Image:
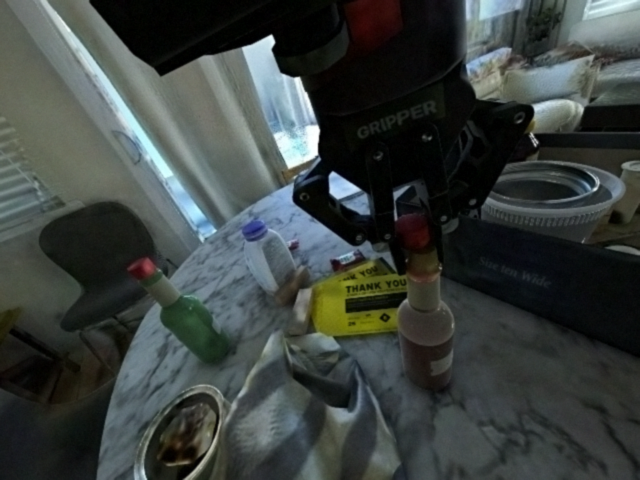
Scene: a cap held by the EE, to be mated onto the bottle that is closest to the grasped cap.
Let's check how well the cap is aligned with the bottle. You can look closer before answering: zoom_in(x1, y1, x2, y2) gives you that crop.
zoom_in(370, 180, 470, 280)
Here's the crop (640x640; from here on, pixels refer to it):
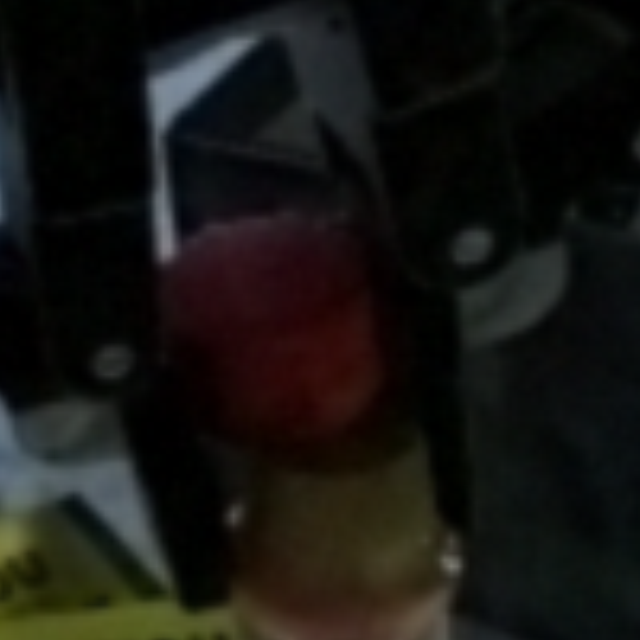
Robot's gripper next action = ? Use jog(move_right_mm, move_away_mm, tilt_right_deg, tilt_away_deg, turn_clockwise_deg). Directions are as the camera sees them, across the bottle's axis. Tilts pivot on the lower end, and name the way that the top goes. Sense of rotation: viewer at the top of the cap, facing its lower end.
jog(6.1, -6.9, 6, 4, 0)
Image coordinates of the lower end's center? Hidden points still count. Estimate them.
(272, 377)
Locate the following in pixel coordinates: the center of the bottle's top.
(331, 424)
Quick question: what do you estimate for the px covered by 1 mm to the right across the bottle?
9.7
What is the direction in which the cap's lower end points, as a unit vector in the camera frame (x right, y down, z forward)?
[0.37, 0.74, 0.56]
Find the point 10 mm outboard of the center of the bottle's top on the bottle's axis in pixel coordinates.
(329, 352)
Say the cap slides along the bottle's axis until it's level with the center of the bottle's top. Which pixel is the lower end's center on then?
(273, 389)
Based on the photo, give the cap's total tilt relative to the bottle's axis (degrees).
7
